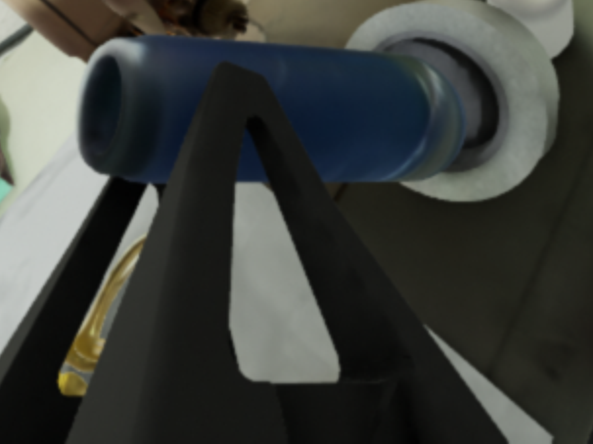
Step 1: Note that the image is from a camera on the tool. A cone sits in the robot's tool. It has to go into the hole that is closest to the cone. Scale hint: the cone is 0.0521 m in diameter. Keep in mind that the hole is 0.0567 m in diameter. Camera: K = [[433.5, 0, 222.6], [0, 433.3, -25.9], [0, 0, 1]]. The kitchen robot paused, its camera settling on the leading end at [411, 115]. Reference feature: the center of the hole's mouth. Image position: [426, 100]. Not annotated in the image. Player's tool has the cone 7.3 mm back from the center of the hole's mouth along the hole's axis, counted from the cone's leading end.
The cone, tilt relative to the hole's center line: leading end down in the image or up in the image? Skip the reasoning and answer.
down

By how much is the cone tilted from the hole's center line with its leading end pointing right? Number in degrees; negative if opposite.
+10

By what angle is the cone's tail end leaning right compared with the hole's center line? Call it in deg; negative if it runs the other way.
-10

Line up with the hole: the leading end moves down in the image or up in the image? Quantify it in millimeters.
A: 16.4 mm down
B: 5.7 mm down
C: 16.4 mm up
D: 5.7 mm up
D

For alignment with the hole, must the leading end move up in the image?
yes

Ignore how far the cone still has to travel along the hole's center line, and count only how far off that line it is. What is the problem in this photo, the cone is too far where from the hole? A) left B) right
A

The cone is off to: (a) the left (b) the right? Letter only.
a

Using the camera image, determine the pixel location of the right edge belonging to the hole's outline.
[499, 116]

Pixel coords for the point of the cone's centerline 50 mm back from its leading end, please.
[344, 112]

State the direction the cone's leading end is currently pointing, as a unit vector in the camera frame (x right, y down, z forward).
[0.77, 0.21, 0.60]

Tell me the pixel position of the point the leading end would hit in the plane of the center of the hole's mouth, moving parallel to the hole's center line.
[417, 110]

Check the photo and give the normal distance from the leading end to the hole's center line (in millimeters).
6.7 mm
